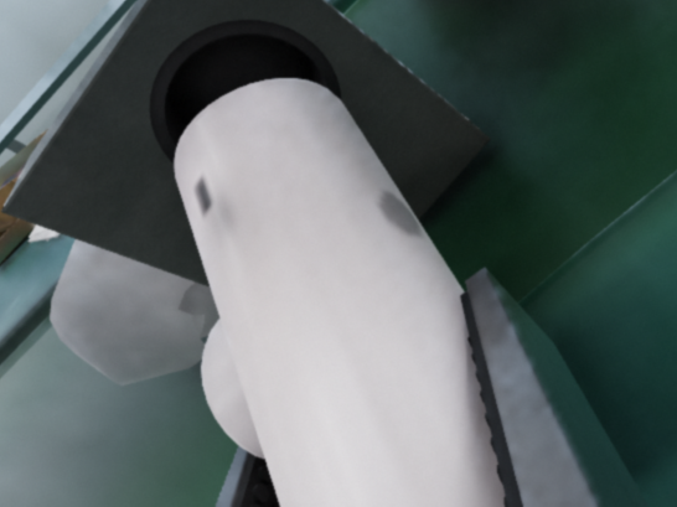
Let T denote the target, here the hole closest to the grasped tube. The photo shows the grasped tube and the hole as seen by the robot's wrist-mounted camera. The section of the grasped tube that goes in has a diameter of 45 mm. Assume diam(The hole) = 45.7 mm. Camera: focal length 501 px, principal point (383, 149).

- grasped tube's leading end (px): (263, 142)
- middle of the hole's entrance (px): (251, 112)
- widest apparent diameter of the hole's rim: 165 px
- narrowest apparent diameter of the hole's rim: 147 px
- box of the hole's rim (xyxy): [164, 33, 329, 181]
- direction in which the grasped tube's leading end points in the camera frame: [-0.46, -0.70, 0.55]

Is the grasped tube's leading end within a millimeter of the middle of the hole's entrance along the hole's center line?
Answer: no
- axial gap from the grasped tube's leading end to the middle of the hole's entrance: 18.6 mm
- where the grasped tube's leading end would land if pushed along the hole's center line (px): (255, 112)
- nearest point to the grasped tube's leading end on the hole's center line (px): (260, 141)

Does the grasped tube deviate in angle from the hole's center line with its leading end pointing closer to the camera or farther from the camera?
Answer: closer

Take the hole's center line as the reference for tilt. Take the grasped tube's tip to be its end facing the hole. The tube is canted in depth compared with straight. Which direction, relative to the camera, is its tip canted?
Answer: Toward the camera

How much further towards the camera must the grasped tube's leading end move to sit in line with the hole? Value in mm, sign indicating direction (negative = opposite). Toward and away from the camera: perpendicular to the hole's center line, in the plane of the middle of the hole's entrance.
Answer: 0.3

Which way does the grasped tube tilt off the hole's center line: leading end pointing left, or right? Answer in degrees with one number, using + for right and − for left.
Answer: -7

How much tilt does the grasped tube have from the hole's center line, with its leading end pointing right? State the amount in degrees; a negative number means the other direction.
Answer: -7
